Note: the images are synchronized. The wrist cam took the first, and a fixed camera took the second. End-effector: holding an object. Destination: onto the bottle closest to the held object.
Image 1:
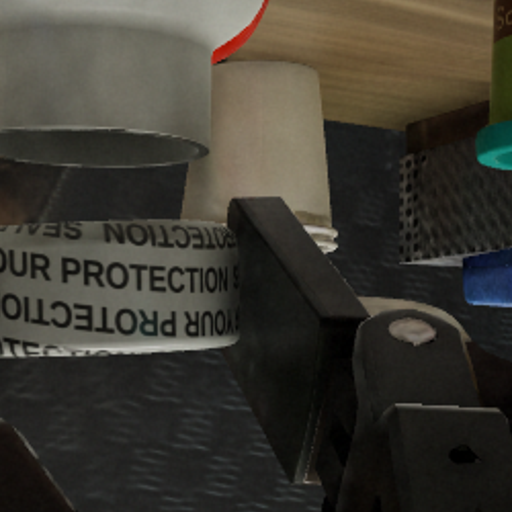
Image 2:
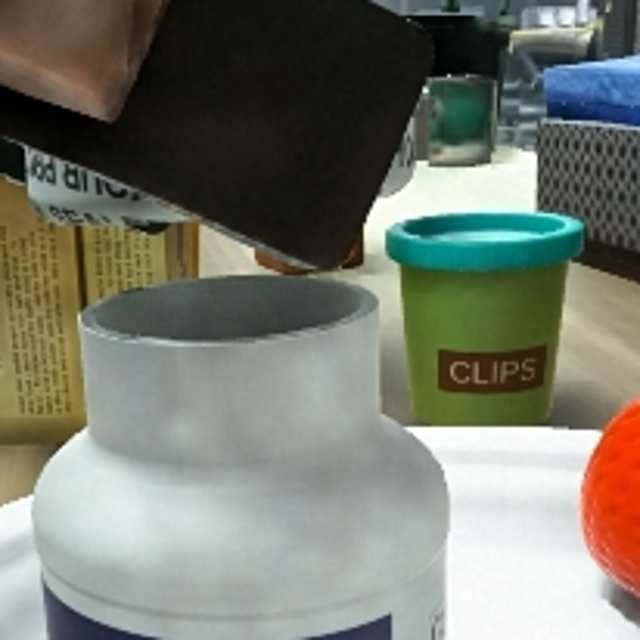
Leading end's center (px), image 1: (82, 231)
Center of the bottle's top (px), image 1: (86, 149)
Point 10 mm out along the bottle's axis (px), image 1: (82, 227)
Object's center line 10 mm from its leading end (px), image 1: (84, 309)
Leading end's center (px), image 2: (220, 206)
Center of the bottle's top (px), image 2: (225, 304)
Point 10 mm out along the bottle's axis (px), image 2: (221, 212)
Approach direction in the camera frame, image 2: [0.08, 0.95, 0.29]
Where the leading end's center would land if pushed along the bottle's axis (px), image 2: (225, 304)
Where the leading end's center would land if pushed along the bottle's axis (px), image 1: (86, 149)

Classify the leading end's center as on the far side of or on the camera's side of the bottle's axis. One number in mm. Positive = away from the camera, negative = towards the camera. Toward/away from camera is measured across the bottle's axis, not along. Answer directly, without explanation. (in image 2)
0

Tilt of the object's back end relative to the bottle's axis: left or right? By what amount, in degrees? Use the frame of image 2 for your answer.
1.1° left

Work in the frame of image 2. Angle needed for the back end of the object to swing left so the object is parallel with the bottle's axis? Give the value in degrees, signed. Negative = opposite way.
-1.1

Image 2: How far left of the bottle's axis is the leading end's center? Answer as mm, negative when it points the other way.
0

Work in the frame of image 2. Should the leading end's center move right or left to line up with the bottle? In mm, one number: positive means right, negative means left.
0

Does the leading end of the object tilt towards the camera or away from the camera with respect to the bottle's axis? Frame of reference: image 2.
Towards

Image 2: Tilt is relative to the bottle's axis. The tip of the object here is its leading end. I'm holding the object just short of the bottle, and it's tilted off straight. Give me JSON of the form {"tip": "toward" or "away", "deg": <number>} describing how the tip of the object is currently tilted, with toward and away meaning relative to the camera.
{"tip": "toward", "deg": 5.0}
